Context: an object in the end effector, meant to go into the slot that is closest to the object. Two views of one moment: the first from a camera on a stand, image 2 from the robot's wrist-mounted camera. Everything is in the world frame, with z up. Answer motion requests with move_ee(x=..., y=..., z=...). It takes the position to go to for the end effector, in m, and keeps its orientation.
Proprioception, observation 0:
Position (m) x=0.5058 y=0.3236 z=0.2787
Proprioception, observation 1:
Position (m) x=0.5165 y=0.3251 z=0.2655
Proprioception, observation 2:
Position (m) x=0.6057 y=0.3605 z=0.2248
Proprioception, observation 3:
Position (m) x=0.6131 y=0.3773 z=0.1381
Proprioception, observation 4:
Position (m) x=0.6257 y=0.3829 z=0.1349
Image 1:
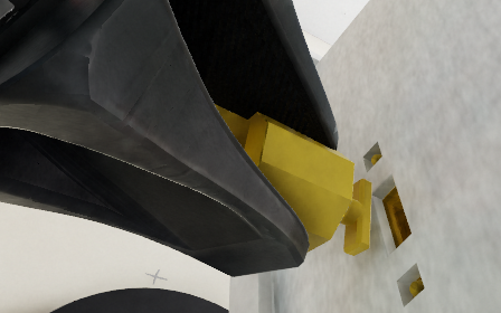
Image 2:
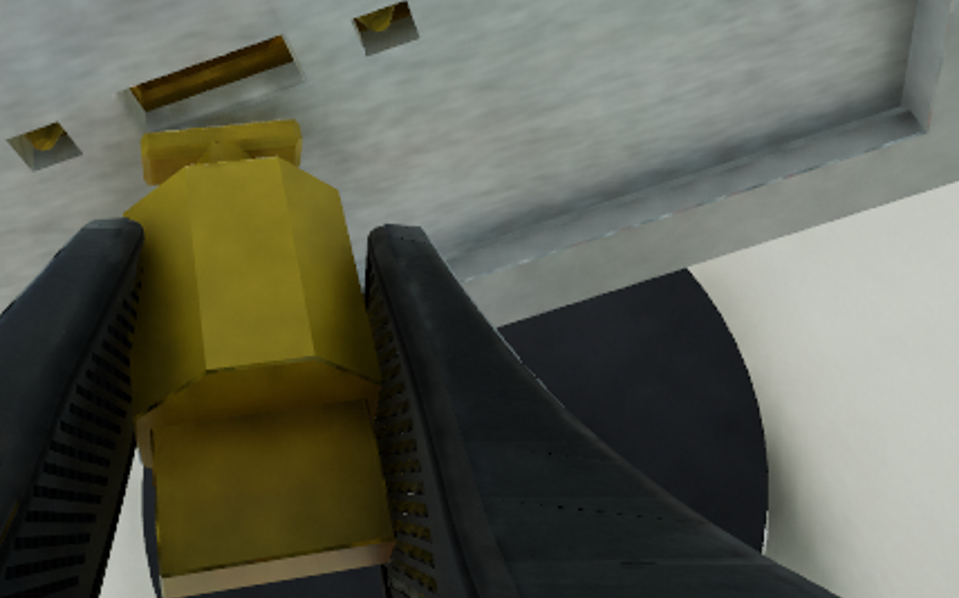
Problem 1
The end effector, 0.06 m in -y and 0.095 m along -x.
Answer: move_ee(x=0.5307, y=0.3229, z=0.1349)
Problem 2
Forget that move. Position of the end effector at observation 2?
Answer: x=0.6057 y=0.3605 z=0.2248
